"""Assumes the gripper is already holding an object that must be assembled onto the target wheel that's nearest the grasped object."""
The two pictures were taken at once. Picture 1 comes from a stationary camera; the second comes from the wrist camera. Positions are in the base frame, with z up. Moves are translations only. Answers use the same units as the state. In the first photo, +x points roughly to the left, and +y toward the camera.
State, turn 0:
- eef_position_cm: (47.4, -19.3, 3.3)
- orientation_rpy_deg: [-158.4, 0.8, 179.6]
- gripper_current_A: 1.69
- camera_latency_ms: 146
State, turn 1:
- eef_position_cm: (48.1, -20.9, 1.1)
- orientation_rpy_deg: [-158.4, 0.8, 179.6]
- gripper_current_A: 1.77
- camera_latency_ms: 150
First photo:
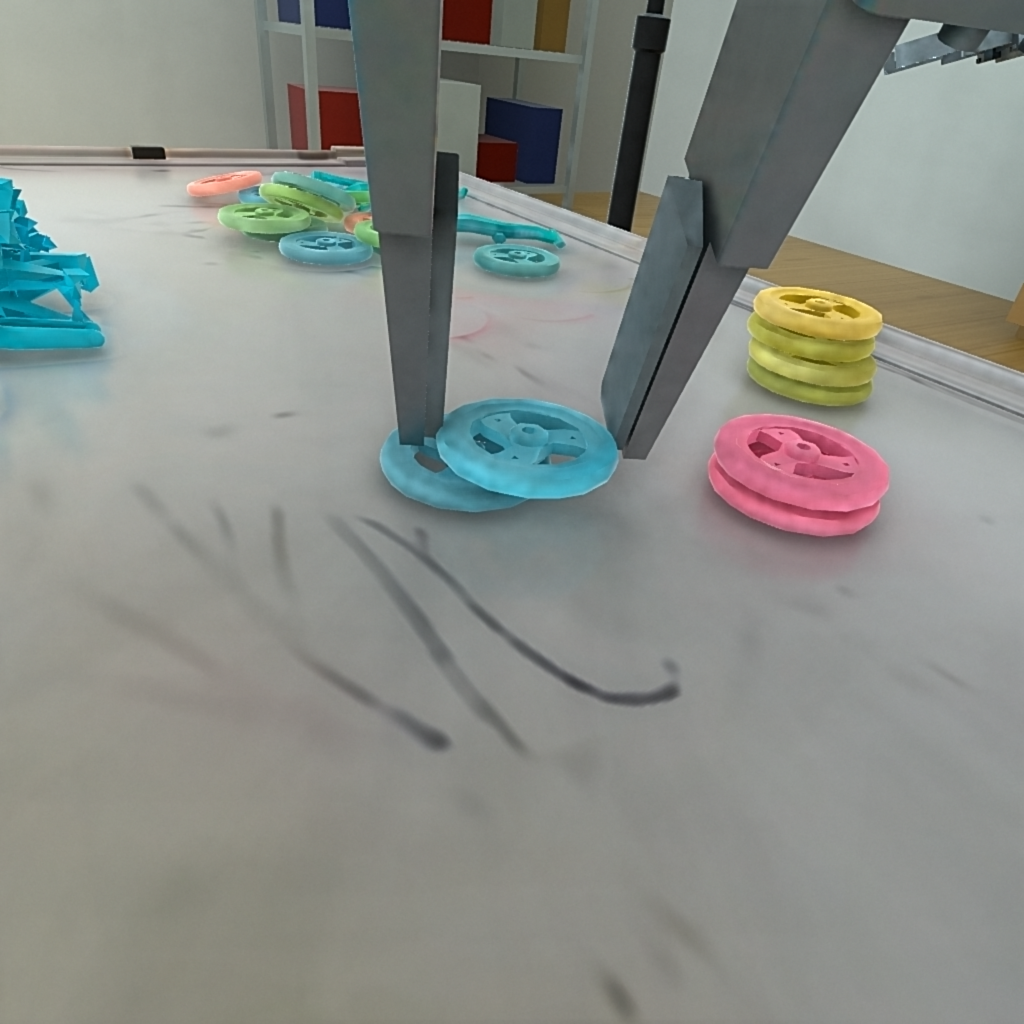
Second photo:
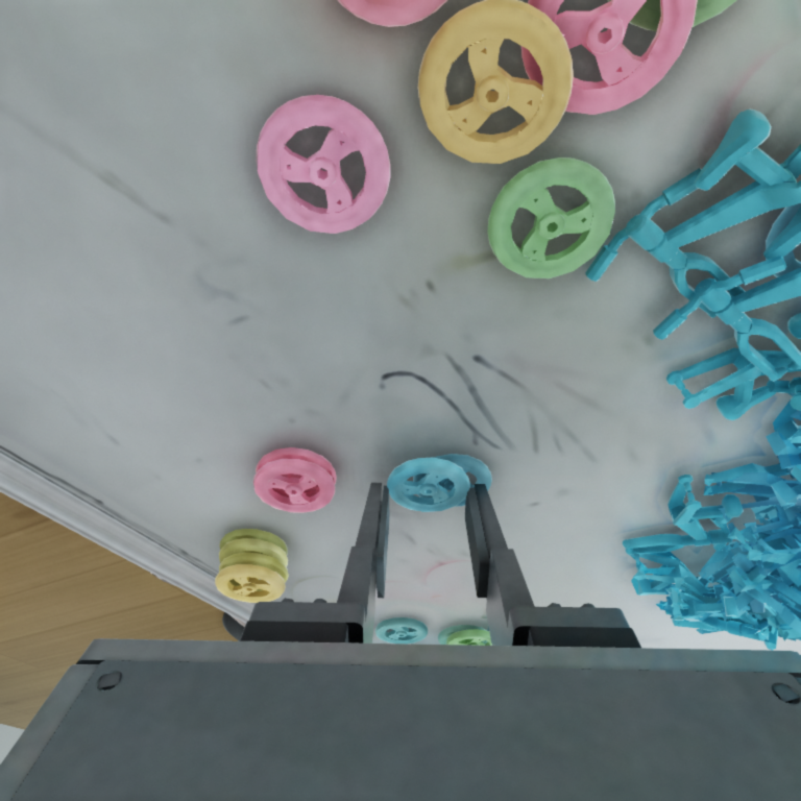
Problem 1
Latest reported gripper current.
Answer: 1.77 A
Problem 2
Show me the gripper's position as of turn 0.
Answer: (47.4, -19.3, 3.3)
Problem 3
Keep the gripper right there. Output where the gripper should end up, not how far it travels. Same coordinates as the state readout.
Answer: (48.1, -20.9, 1.1)
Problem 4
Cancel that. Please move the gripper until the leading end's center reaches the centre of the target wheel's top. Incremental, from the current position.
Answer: (1.0, -0.7, -0.2)
